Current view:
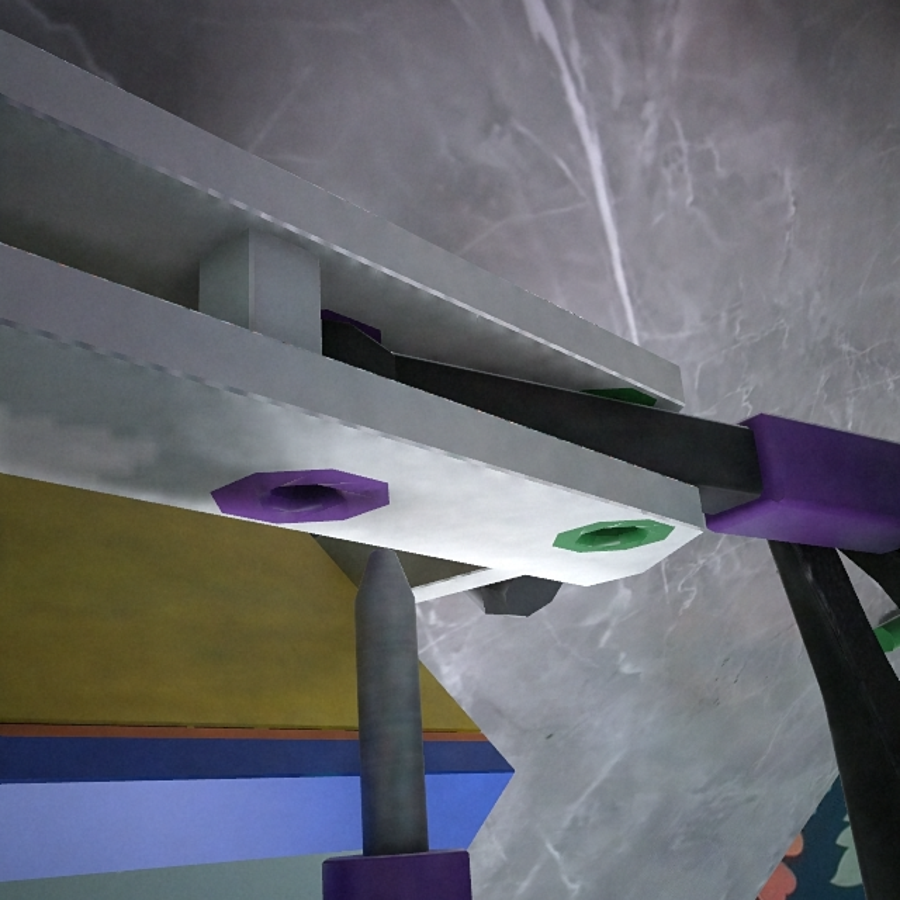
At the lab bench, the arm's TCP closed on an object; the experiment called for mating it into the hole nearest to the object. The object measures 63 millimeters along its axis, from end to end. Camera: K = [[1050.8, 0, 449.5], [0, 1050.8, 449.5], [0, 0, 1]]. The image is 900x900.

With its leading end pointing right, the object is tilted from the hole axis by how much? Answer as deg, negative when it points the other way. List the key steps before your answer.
Leading end at (382, 550)
30 mm back along its center line: (397, 875)
If it were straight, that would be at (397, 875)
The difference has a component of 0.1 px left
At about 11.13 px/mm, that's 0.1 / 11.13 = 0.0 mm
Its back end leans asin(0.0 / 30) = 0° that way
Answer: 0

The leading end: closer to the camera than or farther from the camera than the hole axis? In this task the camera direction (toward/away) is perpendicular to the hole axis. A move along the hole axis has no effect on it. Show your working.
Leading end at (382, 550), hole at (302, 498)
Gap along the axis ≈ 5.2 mm
Pushed straight in, it lands at (380, 500)
Its miss has a component of 5.4 px farther from the camera
Scale that way ≈ 2.99 px/mm
Offset = 5.4 / 2.99 = 1.8 mm
Answer: Farther

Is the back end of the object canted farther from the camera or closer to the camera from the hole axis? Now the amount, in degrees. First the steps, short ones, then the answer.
If it were straight, the object would be seen about 76° from end-on
It's seen about 76° from end-on
Its back end leans 76 - 76 = 0°
Answer: 0°

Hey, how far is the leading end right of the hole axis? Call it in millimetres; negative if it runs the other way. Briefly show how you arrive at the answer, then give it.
Leading end at (382, 550), hole at (302, 498)
Gap along the axis ≈ 5.2 mm
Pushed straight in, it lands at (380, 500)
Its miss has a component of 77.1 px right
Scale that way ≈ 10.06 px/mm
Offset = 77.1 / 10.06 = 7.7 mm
Answer: +7.7
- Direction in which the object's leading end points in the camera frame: [-0.06, -0.94, 0.33]
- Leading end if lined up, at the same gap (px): (303, 549)
